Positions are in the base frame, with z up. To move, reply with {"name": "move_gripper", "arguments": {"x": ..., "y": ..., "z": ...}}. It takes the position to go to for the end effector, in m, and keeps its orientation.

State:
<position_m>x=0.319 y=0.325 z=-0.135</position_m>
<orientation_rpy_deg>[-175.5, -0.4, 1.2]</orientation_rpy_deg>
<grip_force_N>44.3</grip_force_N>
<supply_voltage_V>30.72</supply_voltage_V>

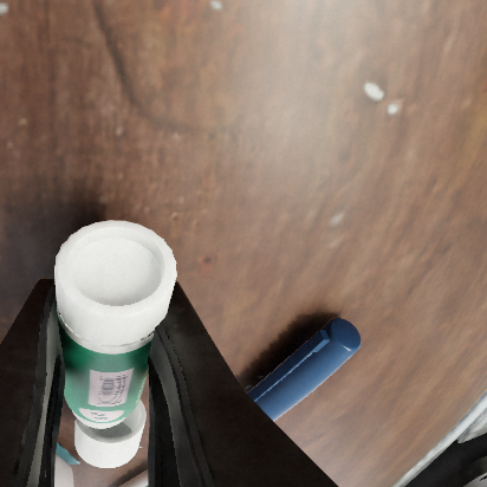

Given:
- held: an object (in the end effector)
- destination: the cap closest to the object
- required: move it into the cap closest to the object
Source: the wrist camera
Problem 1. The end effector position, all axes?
x=0.319 y=0.325 z=-0.135

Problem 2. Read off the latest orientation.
[-175.5, -0.4, 1.2]

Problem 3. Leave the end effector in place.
{"name": "move_gripper", "arguments": {"x": 0.319, "y": 0.325, "z": -0.135}}
